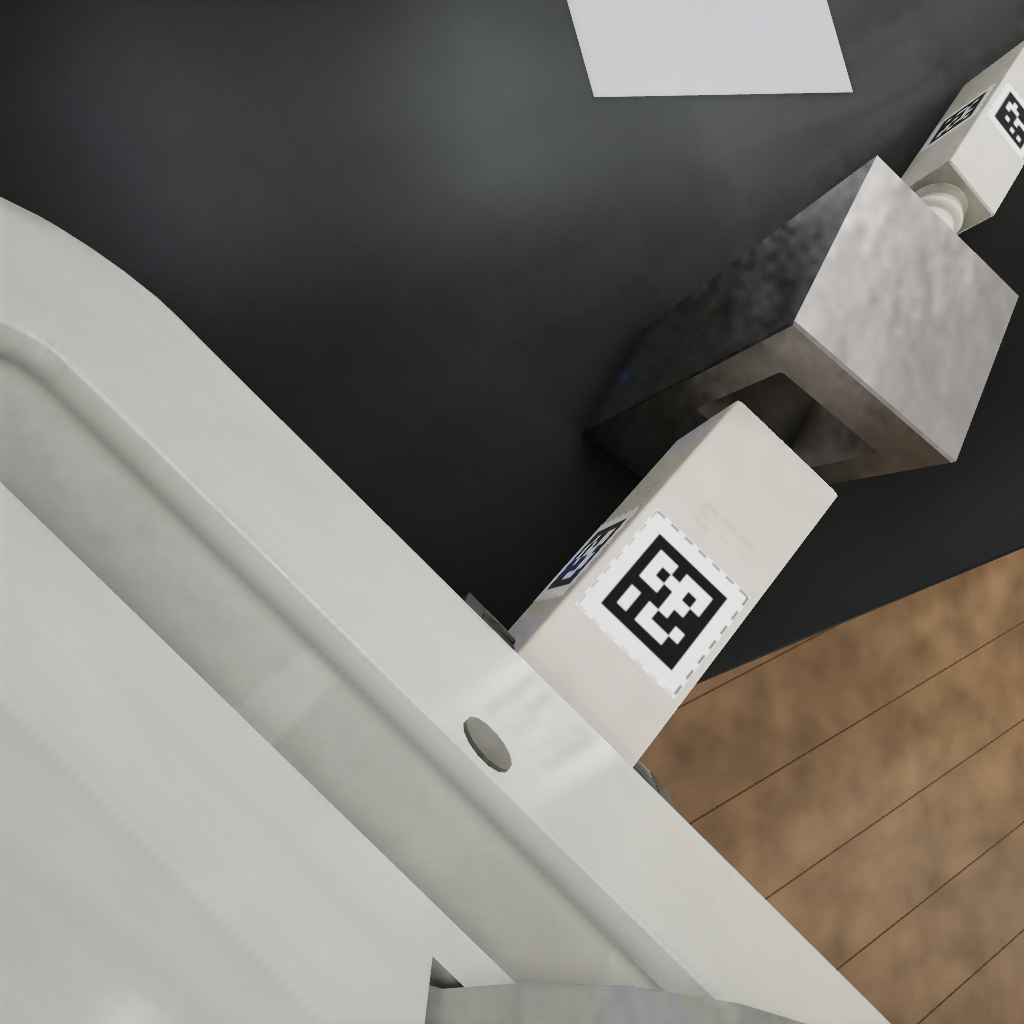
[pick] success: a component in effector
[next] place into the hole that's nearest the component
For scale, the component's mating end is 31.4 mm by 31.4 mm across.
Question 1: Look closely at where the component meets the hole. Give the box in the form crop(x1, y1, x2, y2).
crop(444, 330, 1024, 910)
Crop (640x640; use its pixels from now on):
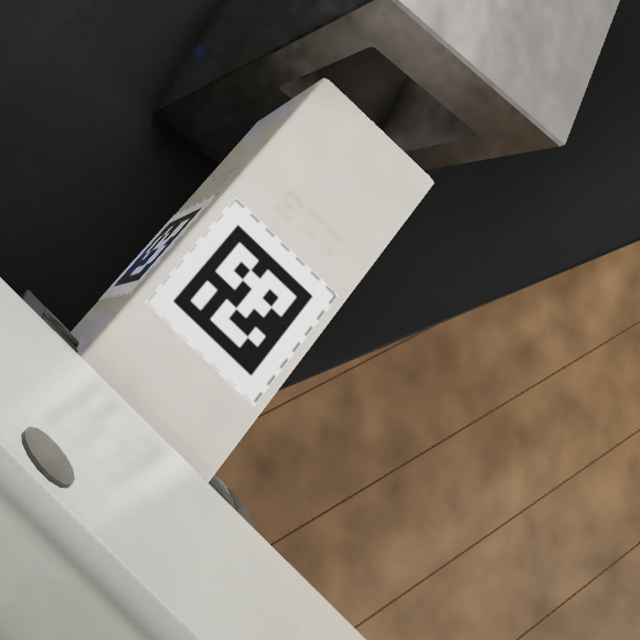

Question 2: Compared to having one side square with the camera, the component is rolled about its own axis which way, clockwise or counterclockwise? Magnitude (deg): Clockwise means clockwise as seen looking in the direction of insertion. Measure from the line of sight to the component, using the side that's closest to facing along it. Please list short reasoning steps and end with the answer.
Across its leading end, its midline runs from (288, 100) to (388, 196)
Square to the camera, that would run from (281, 107) to (398, 190)
So it's rolled about 15° clockwise
Final answer: Clockwise, 15°

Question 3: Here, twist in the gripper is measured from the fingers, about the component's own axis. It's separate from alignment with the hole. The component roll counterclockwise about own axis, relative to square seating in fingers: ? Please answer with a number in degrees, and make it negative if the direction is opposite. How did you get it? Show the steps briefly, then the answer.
Across its leading end, its midline runs from (288, 100) to (388, 196)
Square in the fingers, that would run from (289, 99) to (387, 196)
So it's rolled about 1° counterclockwise
Final answer: 1

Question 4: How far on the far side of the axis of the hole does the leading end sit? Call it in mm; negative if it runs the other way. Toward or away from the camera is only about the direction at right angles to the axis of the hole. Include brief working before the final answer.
Leading end at (338, 148), hole at (370, 109)
Gap along the axis ≈ 14.0 mm
Pushed straight in, it lands at (362, 99)
Its miss has a component of 6.6 px towards the camera
Scale that way ≈ 2.42 px/mm
Offset = 6.6 / 2.42 = 2.7 mm
Final answer: -2.7

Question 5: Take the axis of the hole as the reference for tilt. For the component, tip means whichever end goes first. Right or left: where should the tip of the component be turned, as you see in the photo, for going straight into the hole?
left

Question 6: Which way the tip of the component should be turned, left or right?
It should be turned to the left.

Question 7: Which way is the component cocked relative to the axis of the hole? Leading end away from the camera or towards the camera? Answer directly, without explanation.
Away

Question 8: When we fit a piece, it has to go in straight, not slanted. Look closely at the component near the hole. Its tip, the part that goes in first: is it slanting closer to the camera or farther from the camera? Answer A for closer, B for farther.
B

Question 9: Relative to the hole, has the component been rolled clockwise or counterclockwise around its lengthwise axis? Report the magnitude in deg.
Counterclockwise, 9°

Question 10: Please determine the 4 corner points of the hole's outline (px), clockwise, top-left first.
(277, 87), (372, 45), (479, 135), (368, 159)

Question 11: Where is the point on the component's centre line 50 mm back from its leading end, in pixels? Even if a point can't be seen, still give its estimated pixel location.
(203, 311)

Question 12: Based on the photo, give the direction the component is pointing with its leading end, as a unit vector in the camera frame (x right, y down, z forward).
[0.67, -0.70, 0.27]

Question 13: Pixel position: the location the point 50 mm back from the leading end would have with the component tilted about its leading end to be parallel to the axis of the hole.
(243, 343)
